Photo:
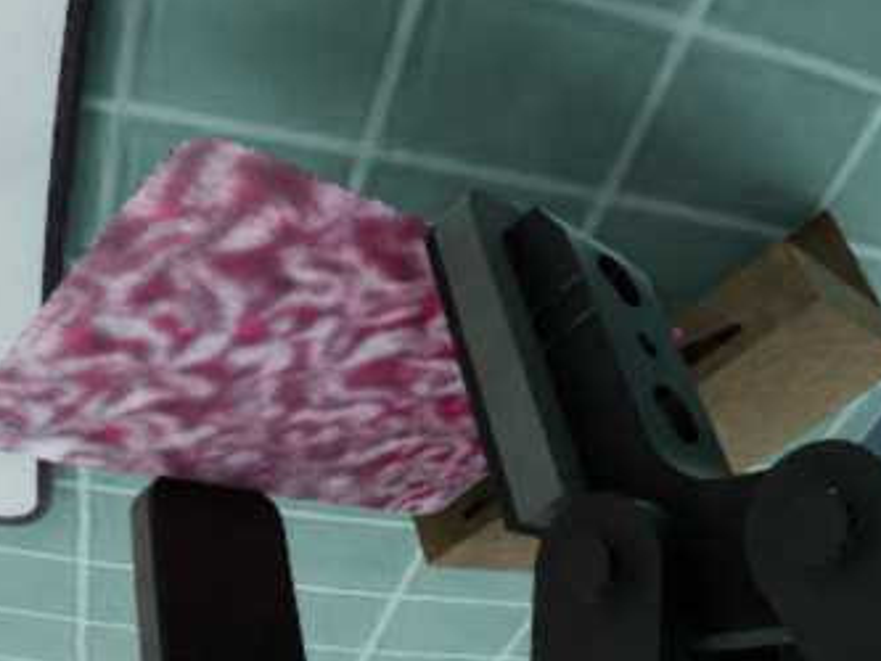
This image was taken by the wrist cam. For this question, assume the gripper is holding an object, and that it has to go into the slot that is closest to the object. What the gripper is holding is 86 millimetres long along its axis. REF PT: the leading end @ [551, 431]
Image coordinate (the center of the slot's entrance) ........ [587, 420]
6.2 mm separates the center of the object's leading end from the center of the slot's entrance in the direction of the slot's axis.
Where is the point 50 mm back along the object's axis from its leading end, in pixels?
[308, 374]
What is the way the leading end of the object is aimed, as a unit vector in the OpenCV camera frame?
[0.67, 0.24, 0.70]
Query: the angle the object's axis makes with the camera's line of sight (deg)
37 degrees
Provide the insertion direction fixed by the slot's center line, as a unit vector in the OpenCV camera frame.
[0.68, 0.25, 0.69]
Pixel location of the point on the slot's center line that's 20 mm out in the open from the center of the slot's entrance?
[510, 400]
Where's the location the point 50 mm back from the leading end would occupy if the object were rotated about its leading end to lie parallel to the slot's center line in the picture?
[306, 371]
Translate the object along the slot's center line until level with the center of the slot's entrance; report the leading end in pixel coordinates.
[574, 436]
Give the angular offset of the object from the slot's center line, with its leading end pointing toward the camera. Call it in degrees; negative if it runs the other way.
-1
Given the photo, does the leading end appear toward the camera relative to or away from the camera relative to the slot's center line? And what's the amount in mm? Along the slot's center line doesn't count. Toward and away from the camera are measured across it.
away, 1.9 mm
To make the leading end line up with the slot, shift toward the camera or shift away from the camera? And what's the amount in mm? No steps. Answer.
toward, 1.9 mm
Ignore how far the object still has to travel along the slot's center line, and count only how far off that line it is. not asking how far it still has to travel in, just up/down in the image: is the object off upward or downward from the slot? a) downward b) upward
a
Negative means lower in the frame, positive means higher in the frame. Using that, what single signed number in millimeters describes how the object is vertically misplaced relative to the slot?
-3.0 mm
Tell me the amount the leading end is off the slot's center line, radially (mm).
3.6 mm
